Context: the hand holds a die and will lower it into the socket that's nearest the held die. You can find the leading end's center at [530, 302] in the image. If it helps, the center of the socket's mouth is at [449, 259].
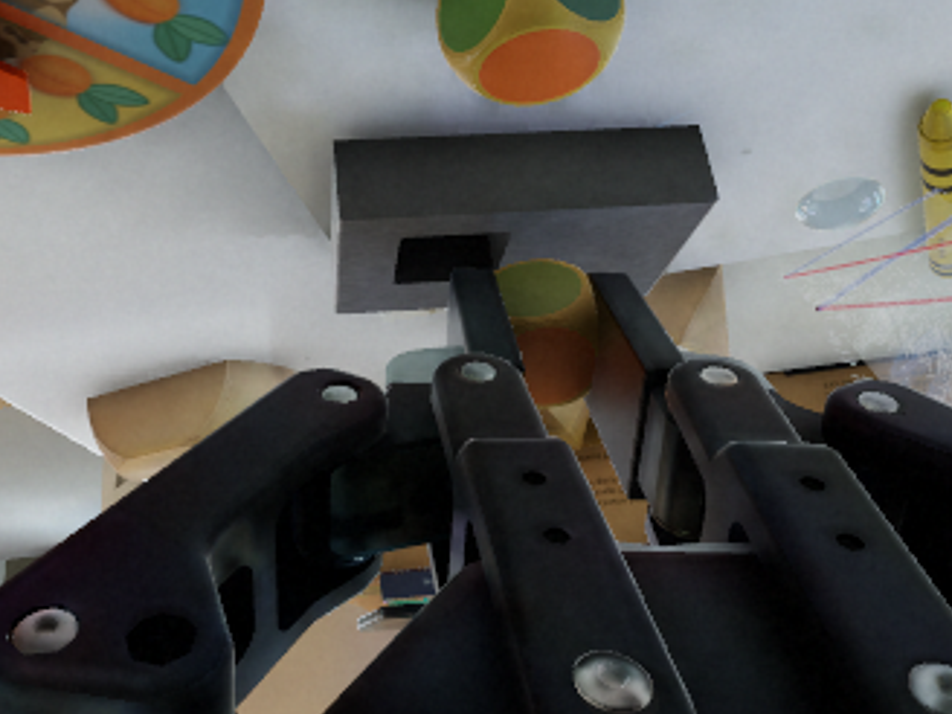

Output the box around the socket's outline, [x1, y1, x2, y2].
[392, 232, 512, 284]
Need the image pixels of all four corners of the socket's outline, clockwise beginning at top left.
[400, 237], [512, 232], [494, 278], [392, 284]
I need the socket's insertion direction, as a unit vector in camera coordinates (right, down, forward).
[-0.08, -0.89, 0.44]
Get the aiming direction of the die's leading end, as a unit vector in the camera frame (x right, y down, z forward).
[0.00, -0.52, 0.86]
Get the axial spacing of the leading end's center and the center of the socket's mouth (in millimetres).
13.5 mm
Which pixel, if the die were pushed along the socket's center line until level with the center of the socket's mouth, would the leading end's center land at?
[519, 236]
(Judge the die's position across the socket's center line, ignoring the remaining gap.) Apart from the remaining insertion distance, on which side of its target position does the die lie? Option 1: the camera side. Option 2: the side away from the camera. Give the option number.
1
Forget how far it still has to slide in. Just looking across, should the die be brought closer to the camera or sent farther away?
farther away
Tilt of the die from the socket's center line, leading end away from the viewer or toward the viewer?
away
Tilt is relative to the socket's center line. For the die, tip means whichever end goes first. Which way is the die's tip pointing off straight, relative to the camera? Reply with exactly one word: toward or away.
away
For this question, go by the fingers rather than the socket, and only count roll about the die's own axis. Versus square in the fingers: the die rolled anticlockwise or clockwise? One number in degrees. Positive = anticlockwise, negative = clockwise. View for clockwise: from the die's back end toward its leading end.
13
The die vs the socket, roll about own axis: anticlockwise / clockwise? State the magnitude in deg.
anticlockwise, 12°
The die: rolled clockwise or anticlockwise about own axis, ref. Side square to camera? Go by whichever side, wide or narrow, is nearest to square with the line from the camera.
clockwise
